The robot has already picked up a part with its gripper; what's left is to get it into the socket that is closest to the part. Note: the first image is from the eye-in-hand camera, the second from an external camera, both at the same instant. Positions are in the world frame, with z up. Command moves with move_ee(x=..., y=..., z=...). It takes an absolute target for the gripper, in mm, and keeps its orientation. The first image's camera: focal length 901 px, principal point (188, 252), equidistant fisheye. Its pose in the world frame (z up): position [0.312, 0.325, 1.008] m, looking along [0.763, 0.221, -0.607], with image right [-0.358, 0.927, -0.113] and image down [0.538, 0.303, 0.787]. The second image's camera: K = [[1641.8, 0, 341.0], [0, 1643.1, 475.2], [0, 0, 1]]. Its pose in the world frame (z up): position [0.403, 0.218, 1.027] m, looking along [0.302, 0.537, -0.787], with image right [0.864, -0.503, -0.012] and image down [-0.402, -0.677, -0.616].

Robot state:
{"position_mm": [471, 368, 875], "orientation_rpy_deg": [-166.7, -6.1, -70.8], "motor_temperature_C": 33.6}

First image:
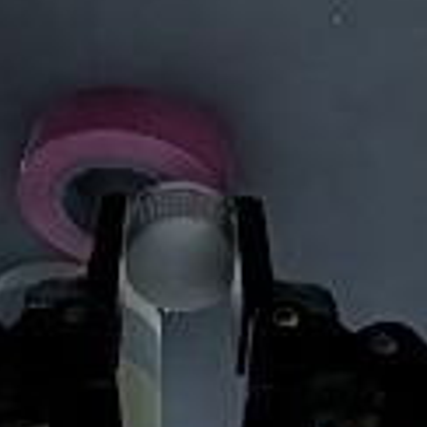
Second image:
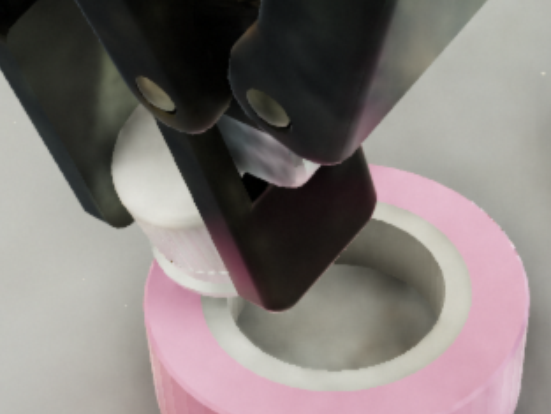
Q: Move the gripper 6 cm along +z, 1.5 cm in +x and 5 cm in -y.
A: move_ee(x=486, y=318, z=935)
